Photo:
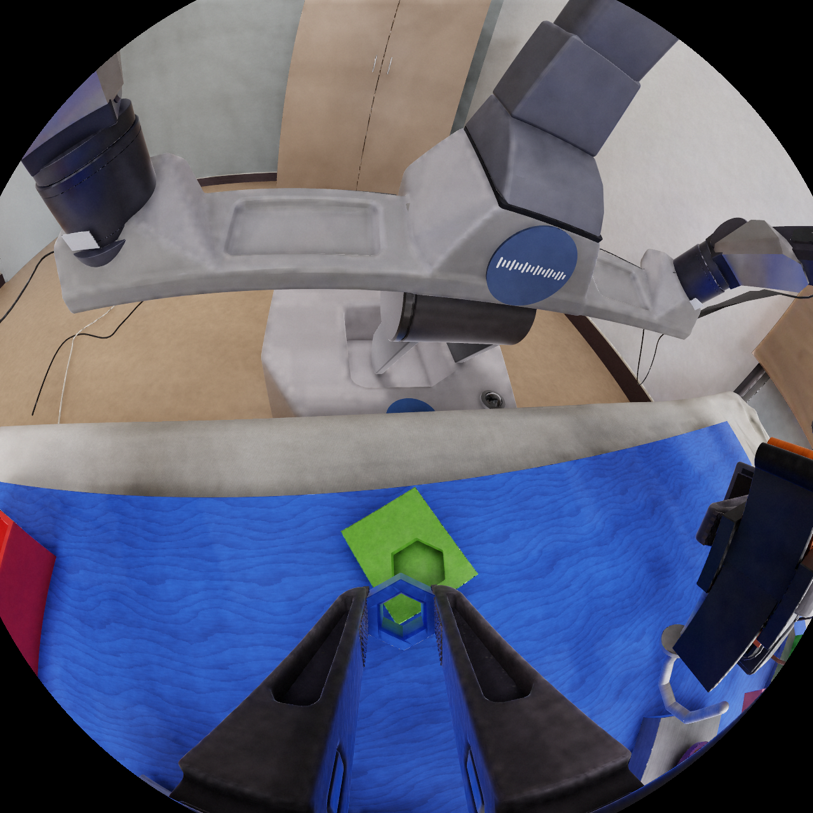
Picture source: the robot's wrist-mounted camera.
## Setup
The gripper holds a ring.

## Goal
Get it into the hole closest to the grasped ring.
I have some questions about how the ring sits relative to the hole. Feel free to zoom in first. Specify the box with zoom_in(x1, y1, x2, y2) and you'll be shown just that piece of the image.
zoom_in(270, 500, 480, 710)
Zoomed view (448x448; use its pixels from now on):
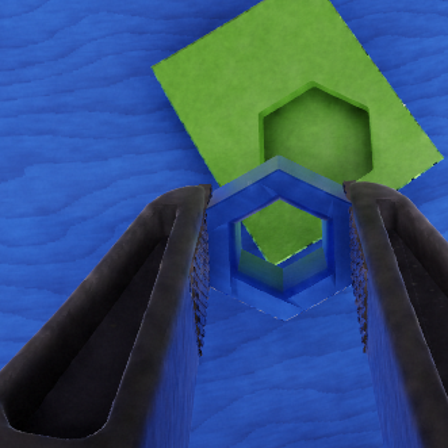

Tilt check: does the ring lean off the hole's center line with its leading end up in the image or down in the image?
Up

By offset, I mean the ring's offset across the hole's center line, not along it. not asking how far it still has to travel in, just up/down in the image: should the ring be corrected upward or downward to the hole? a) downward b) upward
b

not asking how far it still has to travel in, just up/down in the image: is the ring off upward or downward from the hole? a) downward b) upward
a

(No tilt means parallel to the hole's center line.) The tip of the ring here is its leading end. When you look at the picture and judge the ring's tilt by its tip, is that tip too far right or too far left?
The tip is too far left.
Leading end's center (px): (281,225)
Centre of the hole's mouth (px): (314,141)
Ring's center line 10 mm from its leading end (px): (281,244)
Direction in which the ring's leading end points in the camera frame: [-0.02, 0.35, 0.94]
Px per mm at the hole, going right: 5.2
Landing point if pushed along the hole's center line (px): (297,220)
